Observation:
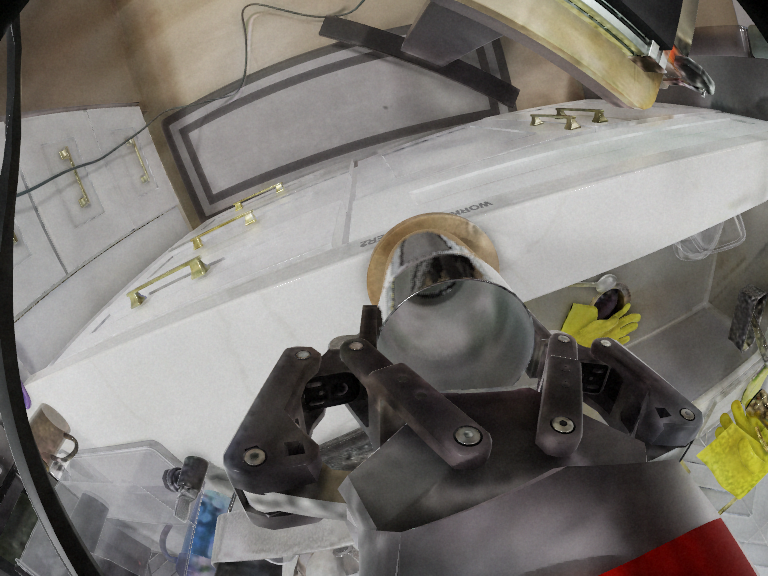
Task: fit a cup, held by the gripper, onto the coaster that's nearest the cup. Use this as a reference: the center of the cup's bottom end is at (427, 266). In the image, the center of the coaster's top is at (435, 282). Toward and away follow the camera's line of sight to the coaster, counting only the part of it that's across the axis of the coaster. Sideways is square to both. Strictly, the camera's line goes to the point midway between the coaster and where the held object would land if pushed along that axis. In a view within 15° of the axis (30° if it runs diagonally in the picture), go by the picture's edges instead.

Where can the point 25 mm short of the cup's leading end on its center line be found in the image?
(433, 281)
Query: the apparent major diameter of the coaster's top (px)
136 px
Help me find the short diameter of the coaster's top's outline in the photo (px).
119 px
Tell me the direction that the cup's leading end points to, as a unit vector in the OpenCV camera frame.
[-0.01, -0.41, 0.91]
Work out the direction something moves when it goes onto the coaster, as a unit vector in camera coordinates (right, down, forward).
[-0.06, -0.47, 0.88]
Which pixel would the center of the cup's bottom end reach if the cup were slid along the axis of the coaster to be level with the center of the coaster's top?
(425, 261)
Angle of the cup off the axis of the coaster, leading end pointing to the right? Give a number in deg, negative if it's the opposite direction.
1
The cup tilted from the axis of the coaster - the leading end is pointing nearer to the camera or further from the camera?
Further
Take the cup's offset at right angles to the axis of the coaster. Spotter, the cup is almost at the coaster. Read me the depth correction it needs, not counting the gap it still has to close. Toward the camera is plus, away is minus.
-18 mm
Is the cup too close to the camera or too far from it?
Too close
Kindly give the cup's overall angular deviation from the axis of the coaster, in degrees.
5°
